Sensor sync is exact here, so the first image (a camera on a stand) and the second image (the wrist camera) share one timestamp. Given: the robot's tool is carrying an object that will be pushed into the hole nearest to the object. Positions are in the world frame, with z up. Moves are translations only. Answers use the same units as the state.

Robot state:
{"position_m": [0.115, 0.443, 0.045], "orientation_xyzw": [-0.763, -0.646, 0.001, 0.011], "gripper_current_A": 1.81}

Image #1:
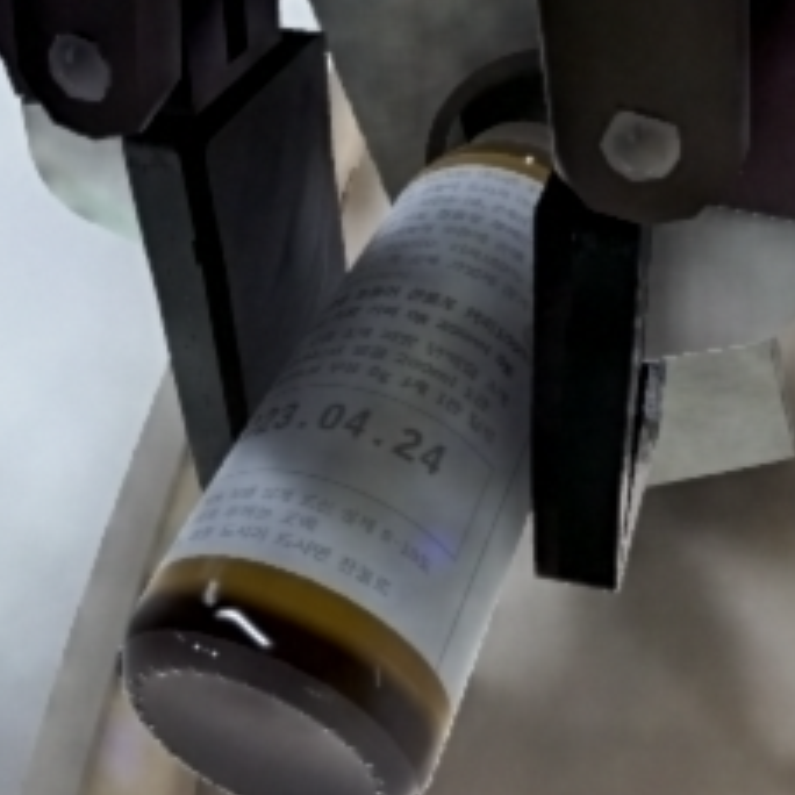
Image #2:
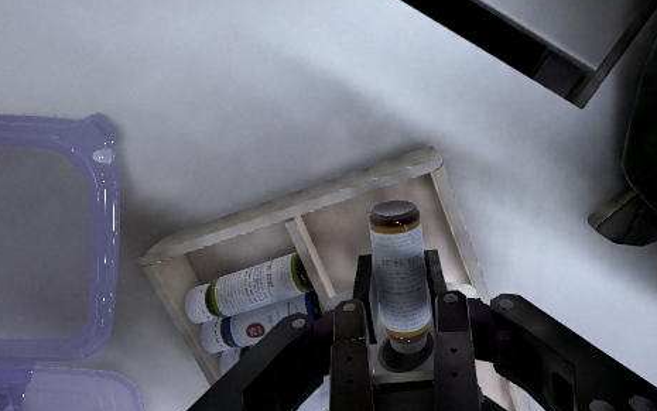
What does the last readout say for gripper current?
1.81 A

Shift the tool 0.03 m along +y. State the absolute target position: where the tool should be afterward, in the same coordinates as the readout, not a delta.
[0.115, 0.473, 0.045]
